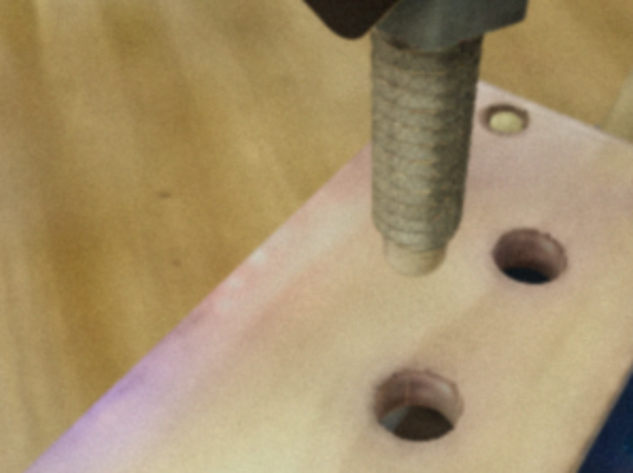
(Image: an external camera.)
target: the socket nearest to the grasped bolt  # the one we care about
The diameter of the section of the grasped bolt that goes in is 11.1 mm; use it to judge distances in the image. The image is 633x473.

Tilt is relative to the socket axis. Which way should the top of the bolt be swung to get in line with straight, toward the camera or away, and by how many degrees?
Away from the camera, 6°

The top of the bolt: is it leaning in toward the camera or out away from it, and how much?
In toward the camera, 6 degrees

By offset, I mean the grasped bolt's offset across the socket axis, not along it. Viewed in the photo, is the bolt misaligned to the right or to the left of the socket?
Left

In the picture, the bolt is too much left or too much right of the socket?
Too much left

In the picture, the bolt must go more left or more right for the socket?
More right
